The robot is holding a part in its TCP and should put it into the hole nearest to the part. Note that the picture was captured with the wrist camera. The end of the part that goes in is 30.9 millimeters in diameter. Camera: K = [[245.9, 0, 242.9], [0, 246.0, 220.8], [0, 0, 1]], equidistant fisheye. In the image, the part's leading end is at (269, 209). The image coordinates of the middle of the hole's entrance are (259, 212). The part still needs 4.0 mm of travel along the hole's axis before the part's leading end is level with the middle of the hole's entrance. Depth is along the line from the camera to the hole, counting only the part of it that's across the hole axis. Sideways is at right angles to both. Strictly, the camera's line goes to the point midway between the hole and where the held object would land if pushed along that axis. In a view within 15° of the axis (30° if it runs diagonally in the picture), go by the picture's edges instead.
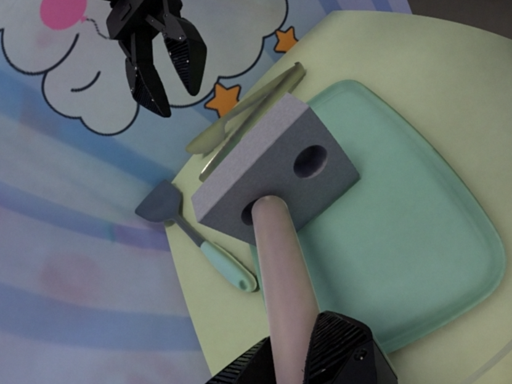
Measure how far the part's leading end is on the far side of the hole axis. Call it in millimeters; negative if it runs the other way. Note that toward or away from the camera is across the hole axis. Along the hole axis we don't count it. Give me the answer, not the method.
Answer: -2.5

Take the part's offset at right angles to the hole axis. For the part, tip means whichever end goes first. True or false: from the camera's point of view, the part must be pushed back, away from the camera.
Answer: True

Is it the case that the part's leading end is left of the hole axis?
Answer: No

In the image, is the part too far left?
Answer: No

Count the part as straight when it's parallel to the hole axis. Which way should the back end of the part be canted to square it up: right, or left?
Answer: It should be canted right.

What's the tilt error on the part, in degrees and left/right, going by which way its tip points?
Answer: 10° right

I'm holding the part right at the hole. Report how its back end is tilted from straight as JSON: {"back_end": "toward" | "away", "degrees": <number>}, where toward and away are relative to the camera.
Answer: {"back_end": "toward", "degrees": 12}

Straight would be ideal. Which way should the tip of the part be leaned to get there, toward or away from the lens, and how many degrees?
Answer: Toward the lens, 12°

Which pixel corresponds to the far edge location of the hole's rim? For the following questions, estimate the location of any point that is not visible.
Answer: (265, 223)

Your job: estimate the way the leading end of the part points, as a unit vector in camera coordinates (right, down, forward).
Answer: [-0.07, -0.64, 0.77]

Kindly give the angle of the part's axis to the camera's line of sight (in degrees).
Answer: 38°

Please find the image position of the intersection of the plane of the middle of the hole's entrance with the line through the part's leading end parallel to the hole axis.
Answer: (267, 206)
